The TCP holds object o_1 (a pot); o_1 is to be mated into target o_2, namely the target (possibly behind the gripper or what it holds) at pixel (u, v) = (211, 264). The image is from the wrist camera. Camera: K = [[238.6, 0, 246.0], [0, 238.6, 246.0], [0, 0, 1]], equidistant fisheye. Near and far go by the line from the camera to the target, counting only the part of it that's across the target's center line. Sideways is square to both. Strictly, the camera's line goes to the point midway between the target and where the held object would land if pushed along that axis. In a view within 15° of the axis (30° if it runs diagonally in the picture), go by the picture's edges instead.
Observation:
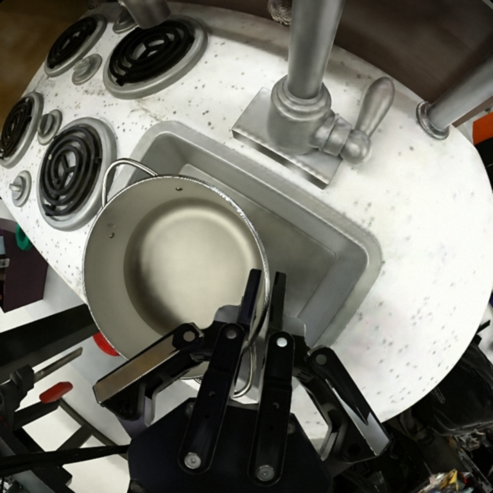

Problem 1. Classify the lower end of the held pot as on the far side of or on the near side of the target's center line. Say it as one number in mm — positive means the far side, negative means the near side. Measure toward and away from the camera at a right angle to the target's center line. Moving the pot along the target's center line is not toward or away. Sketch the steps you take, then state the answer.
Leading end at (192, 271), target at (211, 264)
Gap along the axis ≈ 5.3 mm
Pushed straight in, it lands at (194, 270)
Its miss has a component of 18.0 px to the far side
Scale that way ≈ 1.12 px/mm
Offset = 18.0 / 1.12 = 16.1 mm
Final answer: 16.1
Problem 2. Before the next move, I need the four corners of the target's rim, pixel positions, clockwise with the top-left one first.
(160, 128), (374, 255), (271, 396), (88, 267)
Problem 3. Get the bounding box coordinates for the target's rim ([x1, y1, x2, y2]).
[88, 128, 374, 396]
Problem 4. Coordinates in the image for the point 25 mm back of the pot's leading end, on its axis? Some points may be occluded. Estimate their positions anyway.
(181, 275)
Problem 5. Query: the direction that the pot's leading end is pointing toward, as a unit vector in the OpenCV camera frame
[0.12, -0.01, 0.99]
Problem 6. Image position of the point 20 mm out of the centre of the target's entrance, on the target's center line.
(205, 267)
